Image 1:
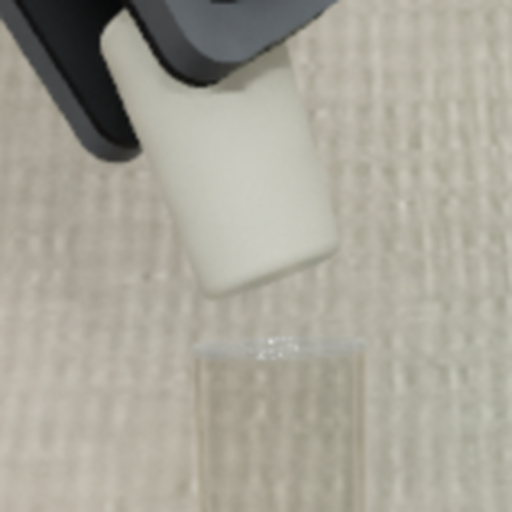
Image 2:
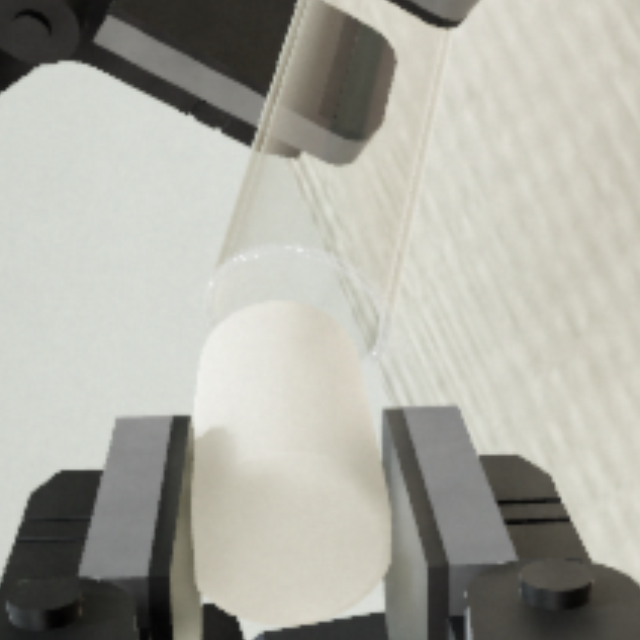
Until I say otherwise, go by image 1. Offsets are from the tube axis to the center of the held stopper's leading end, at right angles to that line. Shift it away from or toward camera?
Away

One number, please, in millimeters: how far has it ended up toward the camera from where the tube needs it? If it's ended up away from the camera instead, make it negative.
+1 mm

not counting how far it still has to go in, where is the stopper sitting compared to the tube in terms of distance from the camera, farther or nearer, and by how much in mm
nearer, 1 mm

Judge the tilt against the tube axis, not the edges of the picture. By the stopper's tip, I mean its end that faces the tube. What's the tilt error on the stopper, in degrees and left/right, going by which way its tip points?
18.0° right

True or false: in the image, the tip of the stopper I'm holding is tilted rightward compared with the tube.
True

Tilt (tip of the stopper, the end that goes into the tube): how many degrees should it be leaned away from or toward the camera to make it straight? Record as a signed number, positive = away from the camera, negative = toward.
4.6°
